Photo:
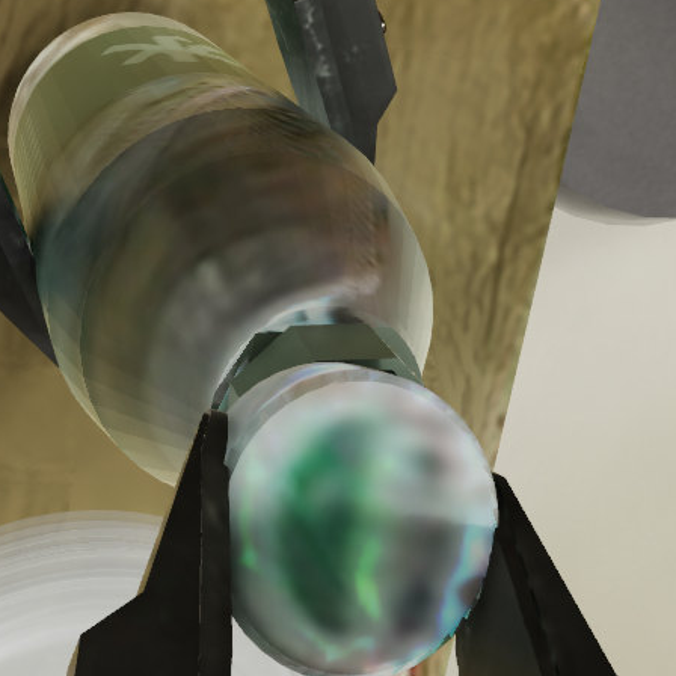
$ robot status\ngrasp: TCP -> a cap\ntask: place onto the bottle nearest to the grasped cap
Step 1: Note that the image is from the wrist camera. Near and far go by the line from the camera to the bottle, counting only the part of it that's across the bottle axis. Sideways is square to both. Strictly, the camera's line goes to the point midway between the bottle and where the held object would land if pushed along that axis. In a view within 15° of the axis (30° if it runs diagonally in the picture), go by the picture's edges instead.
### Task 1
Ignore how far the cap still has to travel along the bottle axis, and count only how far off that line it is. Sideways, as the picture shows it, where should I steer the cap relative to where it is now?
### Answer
Further right

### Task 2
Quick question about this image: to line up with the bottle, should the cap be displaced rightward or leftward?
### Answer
It should be displaced rightward.

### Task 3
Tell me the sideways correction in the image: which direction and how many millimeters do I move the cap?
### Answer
Right, 4.8 mm

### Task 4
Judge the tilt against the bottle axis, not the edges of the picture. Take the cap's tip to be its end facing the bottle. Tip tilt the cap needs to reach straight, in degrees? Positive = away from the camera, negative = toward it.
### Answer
-17°

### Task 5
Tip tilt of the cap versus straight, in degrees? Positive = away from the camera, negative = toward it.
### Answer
+17°

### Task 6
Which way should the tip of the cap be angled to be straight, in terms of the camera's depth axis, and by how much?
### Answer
Toward the camera, 17°
